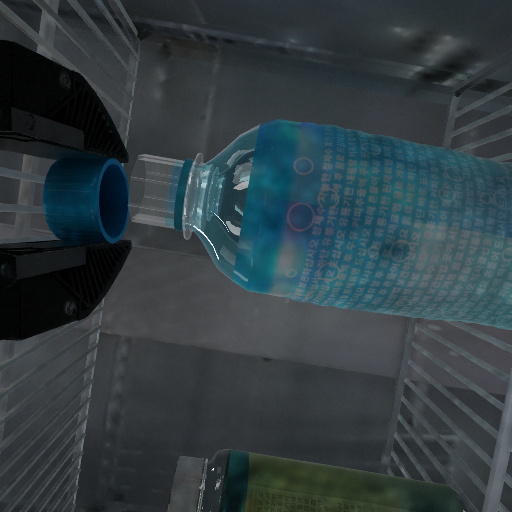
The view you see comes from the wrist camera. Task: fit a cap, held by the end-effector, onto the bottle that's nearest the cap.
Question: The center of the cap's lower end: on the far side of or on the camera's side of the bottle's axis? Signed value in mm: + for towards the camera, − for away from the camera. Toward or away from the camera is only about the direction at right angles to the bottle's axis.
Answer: -1
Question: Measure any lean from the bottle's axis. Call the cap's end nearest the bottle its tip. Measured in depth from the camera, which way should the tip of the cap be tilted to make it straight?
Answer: Away from the camera
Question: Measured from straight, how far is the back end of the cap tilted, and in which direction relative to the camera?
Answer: 6°, away from the camera
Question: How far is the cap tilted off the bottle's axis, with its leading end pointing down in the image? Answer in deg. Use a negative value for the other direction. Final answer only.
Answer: -8
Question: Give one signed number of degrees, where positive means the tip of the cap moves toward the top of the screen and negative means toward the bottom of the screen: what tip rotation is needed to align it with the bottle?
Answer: -8
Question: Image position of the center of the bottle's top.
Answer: (138, 187)
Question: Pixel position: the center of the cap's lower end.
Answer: (114, 201)
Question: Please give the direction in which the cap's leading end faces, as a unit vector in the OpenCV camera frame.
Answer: [1.00, 0.03, -0.08]
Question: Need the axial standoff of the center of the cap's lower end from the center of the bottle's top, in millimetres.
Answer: 8 mm
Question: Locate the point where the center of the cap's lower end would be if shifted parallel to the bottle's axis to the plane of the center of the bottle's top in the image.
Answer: (135, 204)
